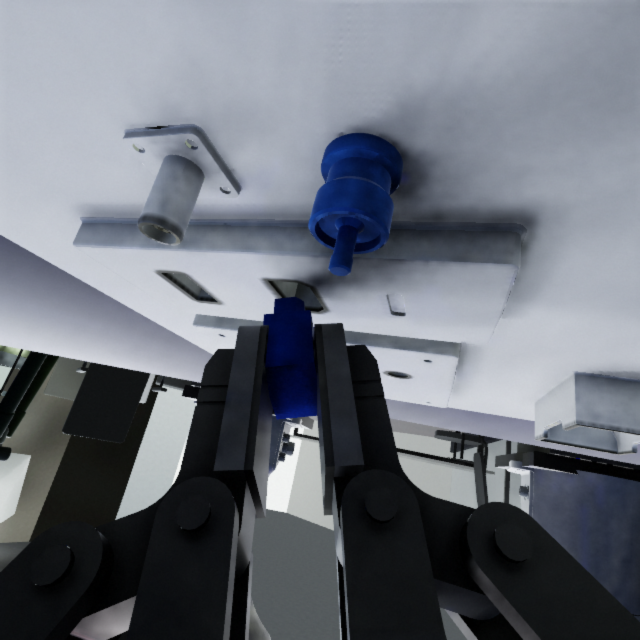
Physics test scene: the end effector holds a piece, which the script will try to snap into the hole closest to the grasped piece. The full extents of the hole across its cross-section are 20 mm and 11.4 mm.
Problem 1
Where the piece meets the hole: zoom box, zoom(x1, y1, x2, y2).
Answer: zoom(200, 230, 390, 420)
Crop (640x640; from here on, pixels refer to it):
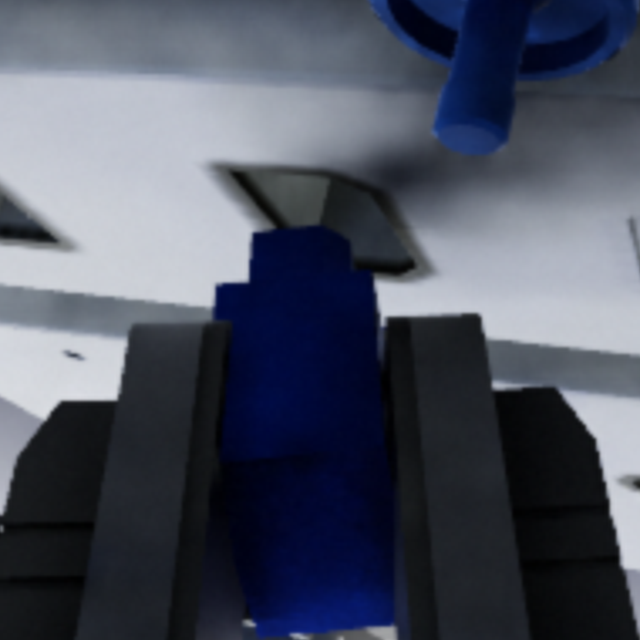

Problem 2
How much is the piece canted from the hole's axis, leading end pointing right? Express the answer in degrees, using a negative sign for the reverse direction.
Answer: -10

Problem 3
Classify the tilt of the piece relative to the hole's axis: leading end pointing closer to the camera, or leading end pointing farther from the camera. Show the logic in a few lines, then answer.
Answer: If it were straight, the piece would be seen about 72° from end-on
It's seen about 43° from end-on
Its rear end leans 72 - 43 = 29° closer to the camera, so its leading end points farther from the camera
So: Farther

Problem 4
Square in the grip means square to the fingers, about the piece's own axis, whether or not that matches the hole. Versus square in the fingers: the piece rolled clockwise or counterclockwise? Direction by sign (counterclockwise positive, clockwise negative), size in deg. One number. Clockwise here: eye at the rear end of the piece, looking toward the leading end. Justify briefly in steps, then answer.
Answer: Across its leading end, its midline runs from [267, 305] to [360, 295]
Square in the fingers, that would run from [266, 302] to [360, 298]
So it's rolled about 6° counterclockwise
So: 6

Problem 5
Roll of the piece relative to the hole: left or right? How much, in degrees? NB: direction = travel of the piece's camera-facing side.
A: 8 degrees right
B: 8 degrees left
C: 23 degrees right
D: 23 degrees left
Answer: A

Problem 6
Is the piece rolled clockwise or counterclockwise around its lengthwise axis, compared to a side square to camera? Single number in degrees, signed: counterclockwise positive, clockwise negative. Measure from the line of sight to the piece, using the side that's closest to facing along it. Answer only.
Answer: 8
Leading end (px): [313, 300]
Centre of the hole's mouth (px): [331, 228]
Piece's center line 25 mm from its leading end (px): [317, 541]
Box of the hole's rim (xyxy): [230, 171, 415, 274]
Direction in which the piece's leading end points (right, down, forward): [-0.06, -0.68, 0.73]
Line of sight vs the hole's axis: 69 degrees
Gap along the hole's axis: 6.8 mm
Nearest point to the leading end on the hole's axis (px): [314, 300]
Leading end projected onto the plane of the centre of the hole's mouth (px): [331, 228]
